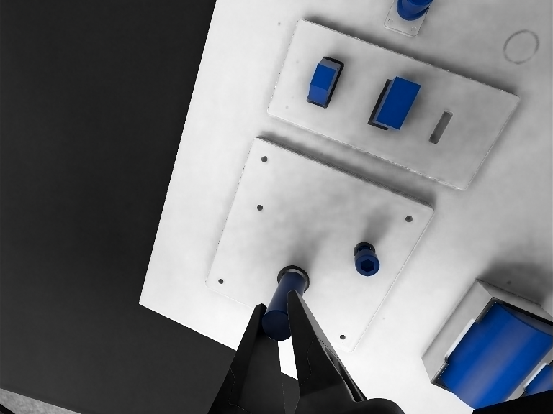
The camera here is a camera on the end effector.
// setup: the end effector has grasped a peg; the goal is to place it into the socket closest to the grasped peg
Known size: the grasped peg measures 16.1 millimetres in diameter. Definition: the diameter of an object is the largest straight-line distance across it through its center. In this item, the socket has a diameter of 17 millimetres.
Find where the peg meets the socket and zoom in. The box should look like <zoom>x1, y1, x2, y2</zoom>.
<zoom>220, 230, 340, 350</zoom>
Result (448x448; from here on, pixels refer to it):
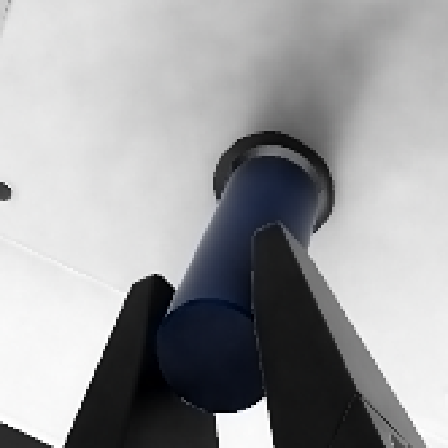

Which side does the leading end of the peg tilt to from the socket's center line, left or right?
Right

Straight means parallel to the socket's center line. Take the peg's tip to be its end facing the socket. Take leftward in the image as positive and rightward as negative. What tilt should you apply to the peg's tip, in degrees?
1.9°

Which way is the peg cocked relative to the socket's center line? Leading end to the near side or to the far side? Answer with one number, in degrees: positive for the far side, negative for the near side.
5.0

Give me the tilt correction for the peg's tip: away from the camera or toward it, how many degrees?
Toward the camera, 5.0°

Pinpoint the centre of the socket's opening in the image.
(273, 189)

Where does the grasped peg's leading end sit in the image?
(272, 198)

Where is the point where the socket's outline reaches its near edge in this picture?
(285, 147)

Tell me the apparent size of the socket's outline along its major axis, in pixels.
99 px

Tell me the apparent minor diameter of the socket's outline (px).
86 px

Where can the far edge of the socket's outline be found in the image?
(261, 230)

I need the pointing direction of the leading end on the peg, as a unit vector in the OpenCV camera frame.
[0.21, -0.16, 0.97]

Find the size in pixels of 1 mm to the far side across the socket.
5.1

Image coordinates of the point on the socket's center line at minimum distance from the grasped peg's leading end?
(271, 196)

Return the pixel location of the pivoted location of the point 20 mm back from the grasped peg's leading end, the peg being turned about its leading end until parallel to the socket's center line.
(254, 263)

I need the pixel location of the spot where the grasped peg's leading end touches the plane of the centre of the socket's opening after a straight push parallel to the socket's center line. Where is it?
(274, 191)

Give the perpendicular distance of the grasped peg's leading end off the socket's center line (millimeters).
0.4 mm

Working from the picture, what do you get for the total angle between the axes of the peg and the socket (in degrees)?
5.3°
